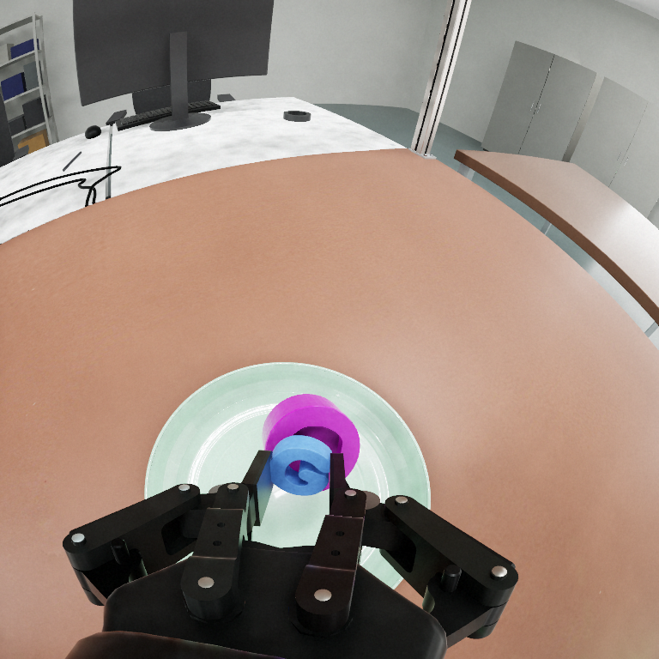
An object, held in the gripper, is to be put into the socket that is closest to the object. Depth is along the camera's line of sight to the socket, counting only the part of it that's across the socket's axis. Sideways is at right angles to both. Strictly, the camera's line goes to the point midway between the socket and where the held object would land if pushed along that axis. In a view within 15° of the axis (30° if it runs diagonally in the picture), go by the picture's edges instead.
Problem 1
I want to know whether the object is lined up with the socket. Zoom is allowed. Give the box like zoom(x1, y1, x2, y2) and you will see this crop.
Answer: zoom(230, 360, 370, 500)
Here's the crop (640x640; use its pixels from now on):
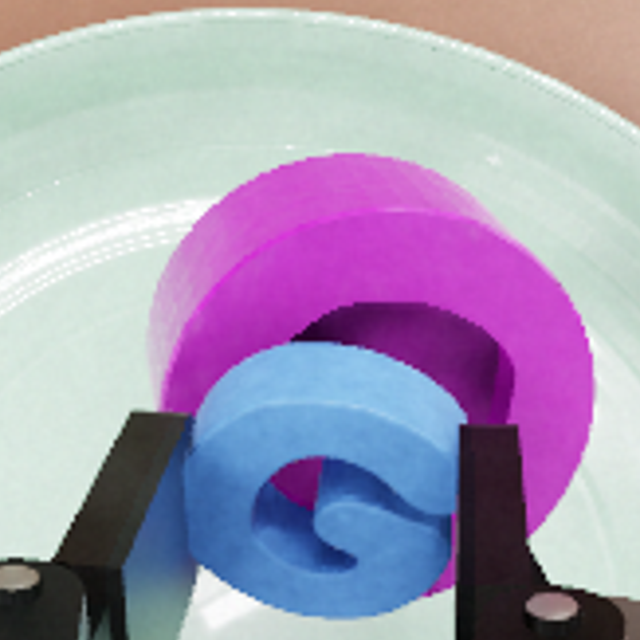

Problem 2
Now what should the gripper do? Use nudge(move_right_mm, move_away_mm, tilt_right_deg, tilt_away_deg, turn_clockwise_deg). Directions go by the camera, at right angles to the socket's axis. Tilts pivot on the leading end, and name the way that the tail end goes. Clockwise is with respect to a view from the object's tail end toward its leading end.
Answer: nudge(7.5, 3.2, 17, -4, 0)
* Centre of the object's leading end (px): (328, 450)
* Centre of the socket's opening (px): (384, 419)
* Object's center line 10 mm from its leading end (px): (321, 502)
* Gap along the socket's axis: 7.6 mm
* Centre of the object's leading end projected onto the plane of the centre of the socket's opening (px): (317, 423)
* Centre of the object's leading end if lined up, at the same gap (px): (398, 445)
